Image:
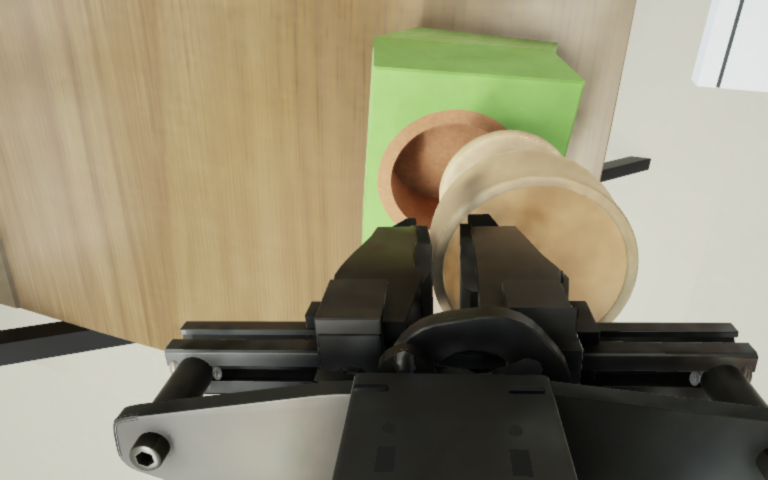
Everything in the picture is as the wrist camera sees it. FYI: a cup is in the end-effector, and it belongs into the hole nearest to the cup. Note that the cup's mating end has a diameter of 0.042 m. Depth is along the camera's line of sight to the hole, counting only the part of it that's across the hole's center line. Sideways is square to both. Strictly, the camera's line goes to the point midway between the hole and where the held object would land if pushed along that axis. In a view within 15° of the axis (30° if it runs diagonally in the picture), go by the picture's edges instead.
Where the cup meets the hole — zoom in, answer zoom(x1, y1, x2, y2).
zoom(350, 10, 680, 340)
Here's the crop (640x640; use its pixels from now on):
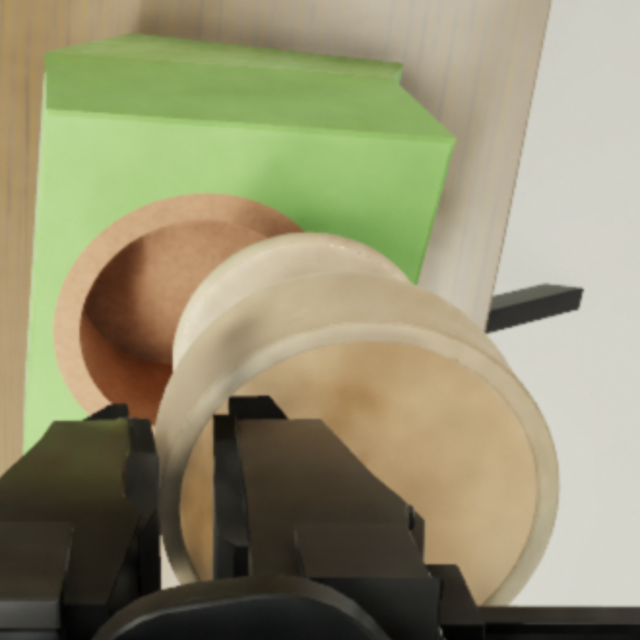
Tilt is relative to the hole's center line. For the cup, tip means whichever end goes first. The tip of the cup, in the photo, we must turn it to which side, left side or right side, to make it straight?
left
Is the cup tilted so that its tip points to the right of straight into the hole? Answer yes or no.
yes
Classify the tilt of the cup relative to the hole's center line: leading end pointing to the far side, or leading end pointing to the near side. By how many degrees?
Far side, 10.3°
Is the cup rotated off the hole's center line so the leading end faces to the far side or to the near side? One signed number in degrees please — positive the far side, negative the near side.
10.3
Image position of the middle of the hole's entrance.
[195, 331]
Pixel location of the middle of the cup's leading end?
[299, 357]
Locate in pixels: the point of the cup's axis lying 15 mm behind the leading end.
[311, 389]
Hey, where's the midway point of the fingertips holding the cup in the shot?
[184, 471]
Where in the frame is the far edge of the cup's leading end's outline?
[334, 467]
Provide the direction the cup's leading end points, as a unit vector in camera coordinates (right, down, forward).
[0.08, -0.40, 0.91]
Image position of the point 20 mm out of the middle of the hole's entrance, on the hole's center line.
[209, 384]
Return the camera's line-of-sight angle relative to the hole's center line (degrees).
27.4°
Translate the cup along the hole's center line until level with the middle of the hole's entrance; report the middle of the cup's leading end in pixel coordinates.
[277, 303]
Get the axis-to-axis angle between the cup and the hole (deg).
10.5°
